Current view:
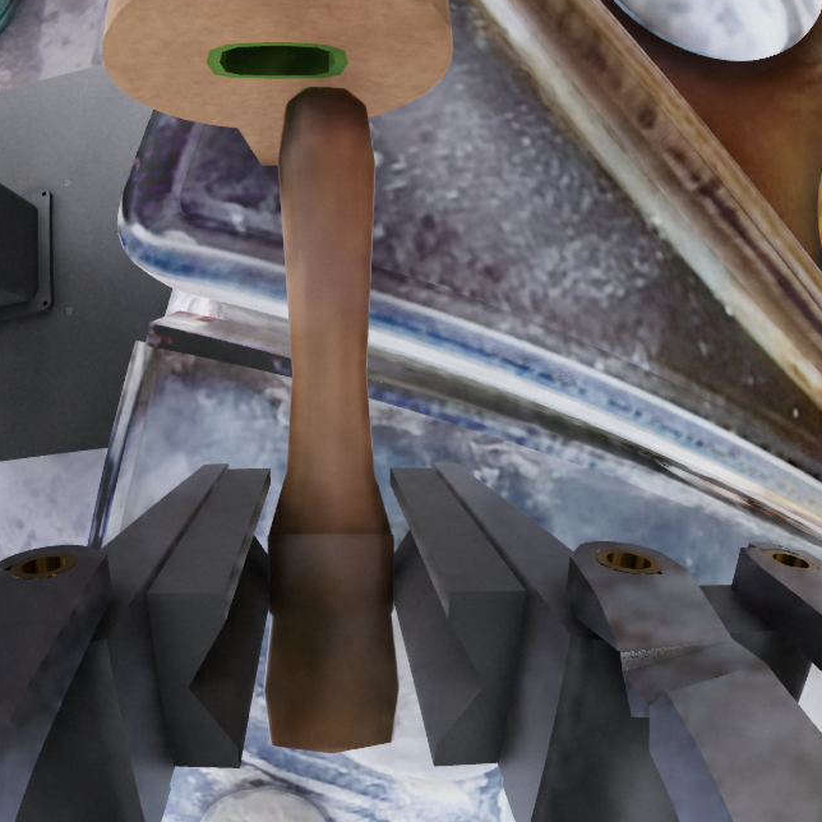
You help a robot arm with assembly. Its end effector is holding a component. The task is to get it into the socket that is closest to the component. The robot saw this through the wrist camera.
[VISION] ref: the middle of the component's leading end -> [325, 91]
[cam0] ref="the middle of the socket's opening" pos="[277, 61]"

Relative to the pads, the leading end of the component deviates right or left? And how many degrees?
0°
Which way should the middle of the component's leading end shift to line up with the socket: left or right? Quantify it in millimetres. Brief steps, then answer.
Leading end at [325, 91], socket at [277, 61]
Gap along the axis ≈ 9.5 mm
Pushed straight in, it lands at [325, 58]
Its miss has a component of 48.0 px right
Scale that way ≈ 4.51 px/mm
Offset = 48.0 / 4.51 = 10.6 mm
=> left, 10.6 mm
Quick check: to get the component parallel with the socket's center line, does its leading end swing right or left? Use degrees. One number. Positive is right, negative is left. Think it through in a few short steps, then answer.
Leading end at [325, 91]
50 mm back along its center line: [328, 279]
If it were straight, that would be at [328, 298]
The difference has a component of 1.9 px left
At about 5.1 px/mm, that's 1.9 / 5.1 = 0.4 mm
Its back end leans asin(0.4 / 50) = 0° that way
=> 0
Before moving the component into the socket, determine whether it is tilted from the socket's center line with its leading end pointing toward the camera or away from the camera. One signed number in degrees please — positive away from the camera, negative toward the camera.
14
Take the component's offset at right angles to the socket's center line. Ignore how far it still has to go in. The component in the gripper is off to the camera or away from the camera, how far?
To the camera, 1.1 mm.
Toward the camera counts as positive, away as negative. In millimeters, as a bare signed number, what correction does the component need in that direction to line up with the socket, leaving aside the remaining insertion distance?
-1.1
